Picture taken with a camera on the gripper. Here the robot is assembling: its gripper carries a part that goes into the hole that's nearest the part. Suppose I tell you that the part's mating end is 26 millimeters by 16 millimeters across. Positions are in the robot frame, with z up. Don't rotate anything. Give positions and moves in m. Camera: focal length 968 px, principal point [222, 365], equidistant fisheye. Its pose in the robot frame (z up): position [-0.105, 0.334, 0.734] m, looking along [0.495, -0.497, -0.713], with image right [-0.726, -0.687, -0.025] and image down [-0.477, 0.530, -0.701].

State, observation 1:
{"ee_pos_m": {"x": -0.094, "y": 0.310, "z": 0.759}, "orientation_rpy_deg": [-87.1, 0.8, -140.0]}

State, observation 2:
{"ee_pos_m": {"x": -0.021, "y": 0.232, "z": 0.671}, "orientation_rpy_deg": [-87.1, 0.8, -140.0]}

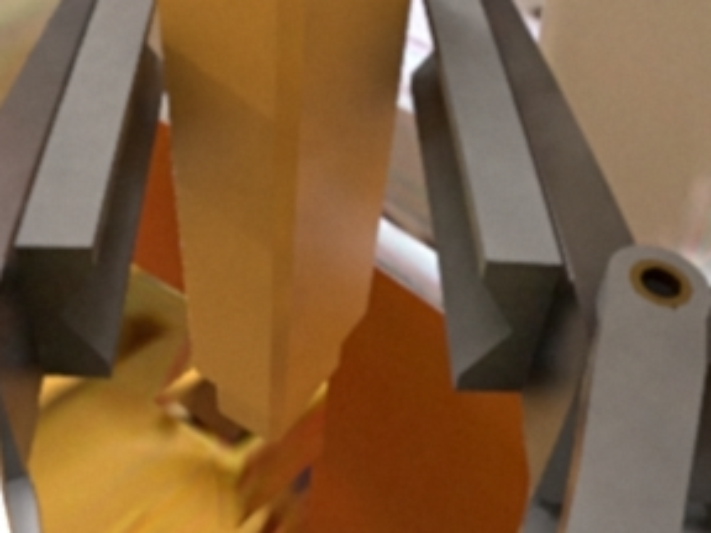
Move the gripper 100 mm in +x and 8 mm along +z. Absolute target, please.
{"x": 0.079, "y": 0.232, "z": 0.679}
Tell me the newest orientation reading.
[-87.1, 0.8, -140.0]
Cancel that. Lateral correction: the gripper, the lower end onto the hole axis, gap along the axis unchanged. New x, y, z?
{"x": -0.009, "y": 0.232, "z": 0.671}
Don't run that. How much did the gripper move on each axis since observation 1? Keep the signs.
{"x": 0.073, "y": -0.078, "z": -0.088}
